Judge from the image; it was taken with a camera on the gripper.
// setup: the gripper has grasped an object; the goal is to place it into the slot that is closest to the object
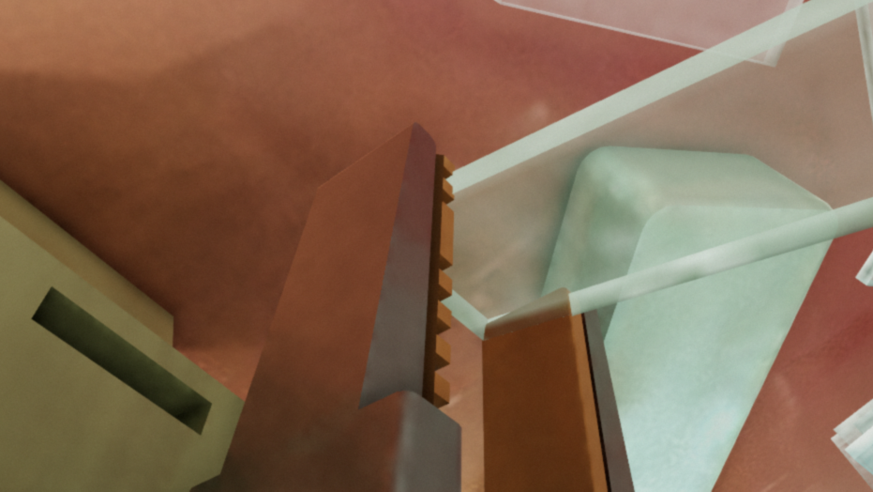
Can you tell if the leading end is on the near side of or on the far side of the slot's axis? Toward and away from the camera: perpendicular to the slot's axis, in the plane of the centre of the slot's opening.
far side
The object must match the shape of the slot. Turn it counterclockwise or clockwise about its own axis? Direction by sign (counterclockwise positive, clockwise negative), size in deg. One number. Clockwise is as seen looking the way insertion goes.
-2
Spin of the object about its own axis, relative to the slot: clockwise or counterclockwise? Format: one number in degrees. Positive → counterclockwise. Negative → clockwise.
2
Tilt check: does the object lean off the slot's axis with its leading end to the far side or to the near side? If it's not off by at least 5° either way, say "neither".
far side
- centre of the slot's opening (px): (130, 365)
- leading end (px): (427, 281)
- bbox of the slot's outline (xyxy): [31, 286, 212, 435]
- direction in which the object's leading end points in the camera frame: [-0.75, 0.33, 0.58]
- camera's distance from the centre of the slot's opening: 10.0 cm
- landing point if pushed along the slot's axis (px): (251, 344)
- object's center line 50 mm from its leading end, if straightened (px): (836, 135)
